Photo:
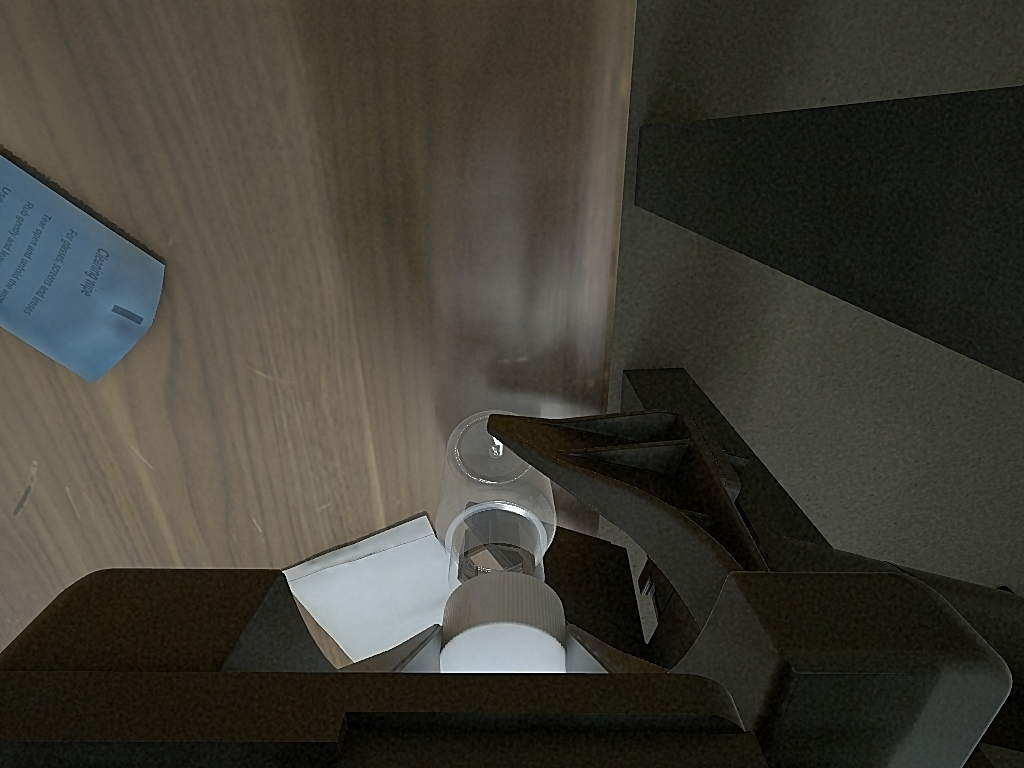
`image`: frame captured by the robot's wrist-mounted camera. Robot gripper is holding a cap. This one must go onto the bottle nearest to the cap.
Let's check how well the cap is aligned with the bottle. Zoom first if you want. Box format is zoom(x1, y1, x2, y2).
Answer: zoom(400, 480, 610, 690)
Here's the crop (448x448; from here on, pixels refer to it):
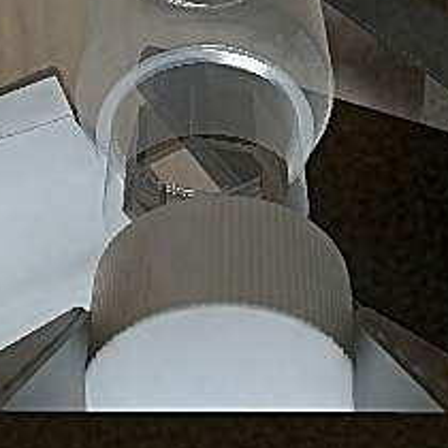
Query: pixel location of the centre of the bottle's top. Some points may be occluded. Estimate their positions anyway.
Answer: [205, 200]
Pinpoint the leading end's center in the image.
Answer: [221, 289]
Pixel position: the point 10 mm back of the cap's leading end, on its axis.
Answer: [221, 351]
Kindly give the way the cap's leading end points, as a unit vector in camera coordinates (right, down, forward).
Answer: [-0.01, -0.43, 0.90]
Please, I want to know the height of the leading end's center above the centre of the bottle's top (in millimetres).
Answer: 15.2 mm
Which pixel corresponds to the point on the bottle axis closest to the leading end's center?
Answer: [205, 280]
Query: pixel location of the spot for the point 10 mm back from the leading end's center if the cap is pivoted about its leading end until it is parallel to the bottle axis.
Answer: [222, 351]
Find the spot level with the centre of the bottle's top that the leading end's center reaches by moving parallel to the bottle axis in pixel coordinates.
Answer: [220, 209]
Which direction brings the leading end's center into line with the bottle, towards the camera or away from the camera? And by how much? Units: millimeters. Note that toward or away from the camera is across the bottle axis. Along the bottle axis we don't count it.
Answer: Towards, 2.0 mm
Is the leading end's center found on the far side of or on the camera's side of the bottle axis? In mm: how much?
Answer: Far side, 2.0 mm
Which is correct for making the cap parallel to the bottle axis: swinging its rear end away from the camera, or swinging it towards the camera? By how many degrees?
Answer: 0°
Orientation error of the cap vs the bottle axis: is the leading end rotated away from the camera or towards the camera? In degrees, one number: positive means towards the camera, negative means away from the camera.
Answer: 0
